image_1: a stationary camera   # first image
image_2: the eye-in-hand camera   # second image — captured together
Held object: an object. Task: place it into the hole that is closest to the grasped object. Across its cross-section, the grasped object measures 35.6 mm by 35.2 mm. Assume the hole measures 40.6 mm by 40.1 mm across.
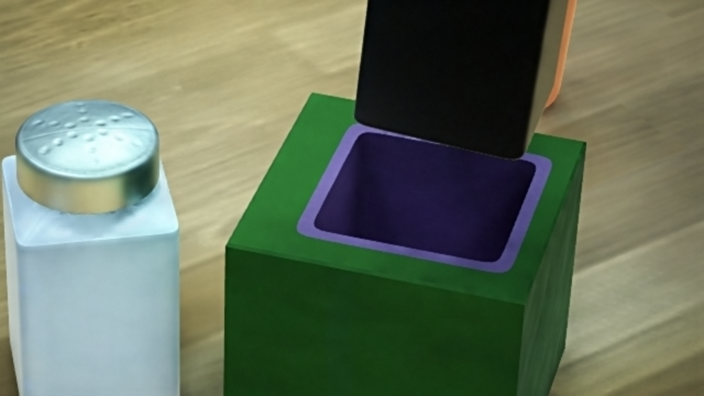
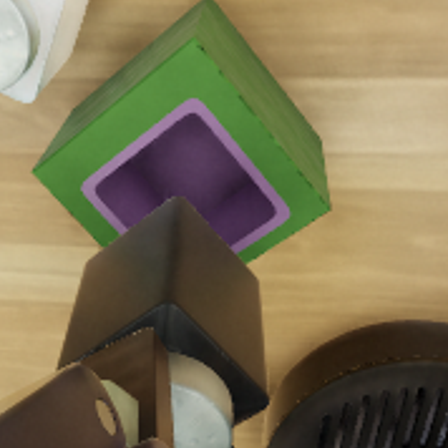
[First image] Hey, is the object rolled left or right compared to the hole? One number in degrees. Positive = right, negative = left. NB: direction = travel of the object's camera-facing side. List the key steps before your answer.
Across its leading end, its midline runs from (372, 85) to (539, 124)
Matched to the hole, that would run from (372, 85) to (539, 124)
So it's rolled about 0°
=> 0
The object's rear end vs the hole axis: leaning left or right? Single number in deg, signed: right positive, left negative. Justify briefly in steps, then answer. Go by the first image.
Leading end at (455, 104)
20 mm back along its center line: (467, 20)
If it were straight, that would be at (461, 20)
The difference has a component of 6.4 px right
At about 4.97 px/mm, that's 6.4 / 4.97 = 1.3 mm
Its rear end leans asin(1.3 / 20) = 4° that way, so its leading end points left
=> 4
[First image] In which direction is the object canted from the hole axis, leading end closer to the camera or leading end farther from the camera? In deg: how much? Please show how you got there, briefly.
Leading end at (455, 104)
20 mm back along its center line: (467, 20)
If it were straight, that would be at (461, 20)
The difference has a component of 1.0 px farther from the camera
At about 2.52 px/mm, that's 1.0 / 2.52 = 0.4 mm
Its rear end leans asin(0.4 / 20) = 1° that way, so its leading end points closer to the camera
=> 1° closer
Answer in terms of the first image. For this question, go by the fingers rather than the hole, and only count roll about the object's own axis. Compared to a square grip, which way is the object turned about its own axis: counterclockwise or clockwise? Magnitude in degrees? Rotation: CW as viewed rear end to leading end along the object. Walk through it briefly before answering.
Across its leading end, its midline runs from (372, 85) to (539, 124)
Square in the fingers, that would run from (377, 78) to (534, 132)
So it's rolled about 11° counterclockwise
=> 11° counterclockwise
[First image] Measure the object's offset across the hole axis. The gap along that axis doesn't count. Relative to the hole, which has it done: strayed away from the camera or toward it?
toward
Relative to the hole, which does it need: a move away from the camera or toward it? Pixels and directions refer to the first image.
away
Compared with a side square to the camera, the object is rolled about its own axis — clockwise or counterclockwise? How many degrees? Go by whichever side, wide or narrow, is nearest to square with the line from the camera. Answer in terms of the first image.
9° clockwise
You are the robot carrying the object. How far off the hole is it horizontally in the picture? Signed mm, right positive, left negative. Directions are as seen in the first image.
+4.6 mm
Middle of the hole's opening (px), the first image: (427, 194)
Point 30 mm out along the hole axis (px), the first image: (434, 75)
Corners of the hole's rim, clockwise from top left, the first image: (360, 129), (539, 162), (498, 264), (309, 228)
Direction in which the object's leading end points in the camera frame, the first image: [-0.10, 0.83, 0.55]
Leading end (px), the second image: (172, 272)
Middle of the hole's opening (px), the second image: (184, 201)
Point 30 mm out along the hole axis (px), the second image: (173, 249)
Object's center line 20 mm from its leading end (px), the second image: (168, 313)
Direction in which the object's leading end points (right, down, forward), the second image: [0.07, -0.54, 0.84]
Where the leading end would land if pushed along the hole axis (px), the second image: (182, 226)
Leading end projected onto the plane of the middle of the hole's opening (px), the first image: (447, 215)
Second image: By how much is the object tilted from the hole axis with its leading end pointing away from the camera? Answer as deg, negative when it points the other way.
-1
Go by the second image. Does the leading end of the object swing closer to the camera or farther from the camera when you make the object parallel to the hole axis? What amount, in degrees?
1° farther
